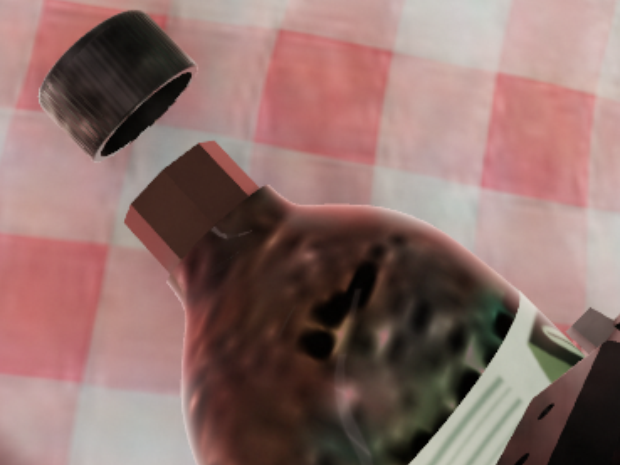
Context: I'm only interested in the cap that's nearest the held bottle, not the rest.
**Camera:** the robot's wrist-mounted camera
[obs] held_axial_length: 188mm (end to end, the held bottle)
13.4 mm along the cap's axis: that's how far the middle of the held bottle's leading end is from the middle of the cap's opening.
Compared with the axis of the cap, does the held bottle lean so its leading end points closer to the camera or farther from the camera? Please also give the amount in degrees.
Farther, 6.4 degrees
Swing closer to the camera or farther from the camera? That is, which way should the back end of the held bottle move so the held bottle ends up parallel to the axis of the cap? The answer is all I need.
Farther
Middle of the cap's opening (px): [147, 114]
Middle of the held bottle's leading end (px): [169, 180]
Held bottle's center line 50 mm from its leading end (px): [351, 374]
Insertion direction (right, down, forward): [-0.70, -0.71, 0.07]
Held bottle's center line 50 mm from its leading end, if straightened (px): [349, 368]
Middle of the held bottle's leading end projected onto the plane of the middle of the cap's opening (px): [122, 131]
